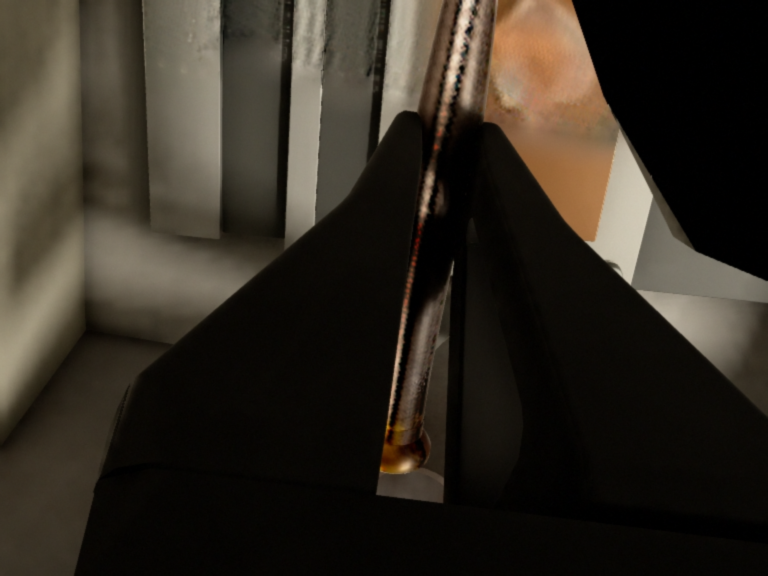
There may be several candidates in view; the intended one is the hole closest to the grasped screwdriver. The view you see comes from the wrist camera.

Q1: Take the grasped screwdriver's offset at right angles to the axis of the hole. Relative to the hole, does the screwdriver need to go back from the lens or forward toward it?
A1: Forward toward the lens, 3.7 mm.

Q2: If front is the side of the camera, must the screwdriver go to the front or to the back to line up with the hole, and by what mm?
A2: To the front, 3.7 mm.

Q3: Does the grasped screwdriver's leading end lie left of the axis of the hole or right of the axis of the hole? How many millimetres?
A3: 5.0 mm left

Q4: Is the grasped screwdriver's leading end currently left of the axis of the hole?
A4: yes

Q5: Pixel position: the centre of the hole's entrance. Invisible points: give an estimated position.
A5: [410, 498]

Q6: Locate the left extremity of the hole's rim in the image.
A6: [368, 490]

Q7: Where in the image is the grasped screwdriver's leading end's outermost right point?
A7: [428, 461]

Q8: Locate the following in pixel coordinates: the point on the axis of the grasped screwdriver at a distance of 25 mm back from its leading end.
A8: [411, 334]

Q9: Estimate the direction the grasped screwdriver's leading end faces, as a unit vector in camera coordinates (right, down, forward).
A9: [-0.14, 0.87, 0.47]

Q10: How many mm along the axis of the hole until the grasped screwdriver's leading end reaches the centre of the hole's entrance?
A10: 5.8 mm

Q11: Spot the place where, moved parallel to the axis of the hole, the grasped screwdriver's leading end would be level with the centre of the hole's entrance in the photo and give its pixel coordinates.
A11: [385, 479]
